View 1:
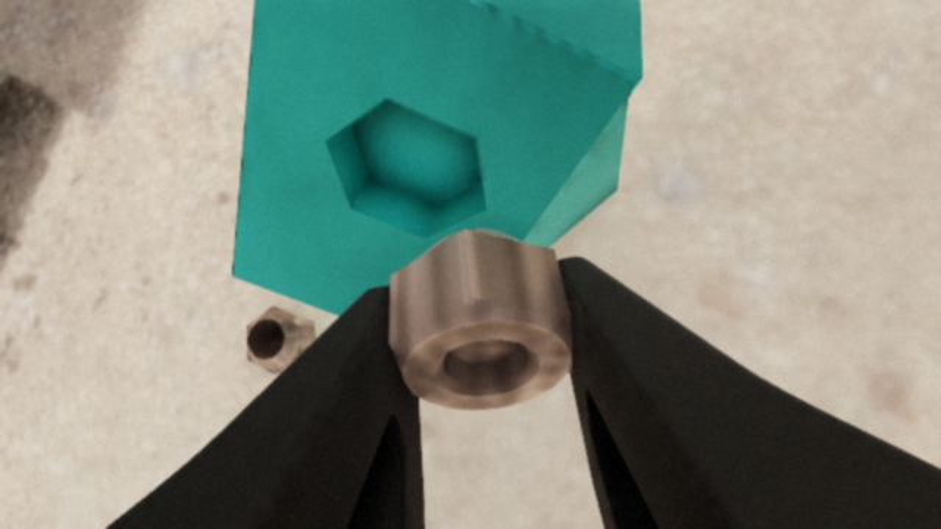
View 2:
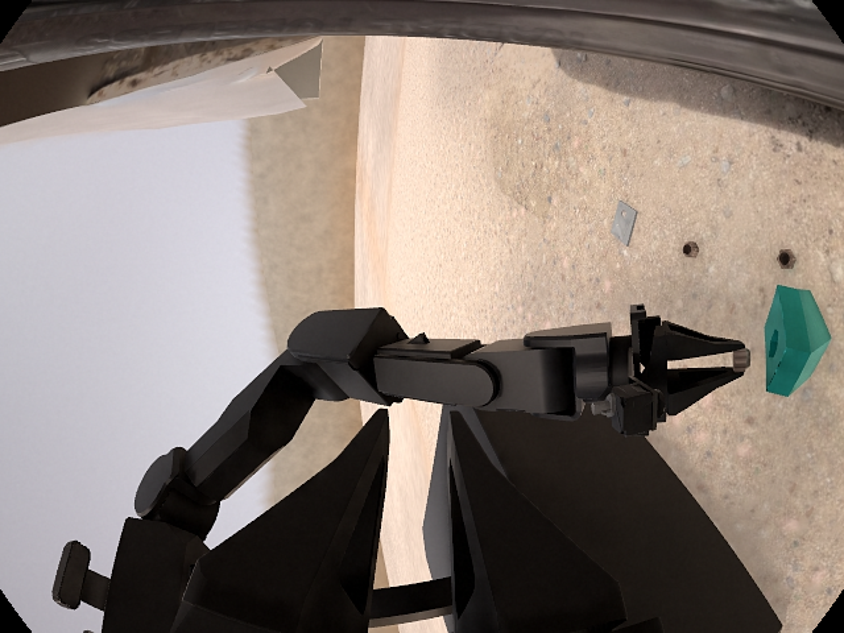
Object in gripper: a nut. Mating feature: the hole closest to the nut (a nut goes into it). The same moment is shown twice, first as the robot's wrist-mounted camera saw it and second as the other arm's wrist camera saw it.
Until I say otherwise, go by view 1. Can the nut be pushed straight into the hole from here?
Not yet. Tilt the nut's back end 14° left and 5° to the far side, pivoting on its leading end. Shift the nut 13 mm left and 8 mm to the far side. Then slide it straight in.
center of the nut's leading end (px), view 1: x=475, y=264
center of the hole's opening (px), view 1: x=407, y=176
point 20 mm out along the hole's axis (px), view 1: x=370, y=269
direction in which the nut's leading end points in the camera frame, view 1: [-0.08, -0.74, 0.66]
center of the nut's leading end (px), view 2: x=749, y=358
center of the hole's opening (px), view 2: x=773, y=344
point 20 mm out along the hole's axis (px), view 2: x=753, y=340
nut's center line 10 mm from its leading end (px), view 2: x=739, y=358
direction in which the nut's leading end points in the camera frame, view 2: [0.68, -0.07, -0.73]
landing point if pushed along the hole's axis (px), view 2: x=769, y=363
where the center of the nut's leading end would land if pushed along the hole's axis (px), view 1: x=498, y=166
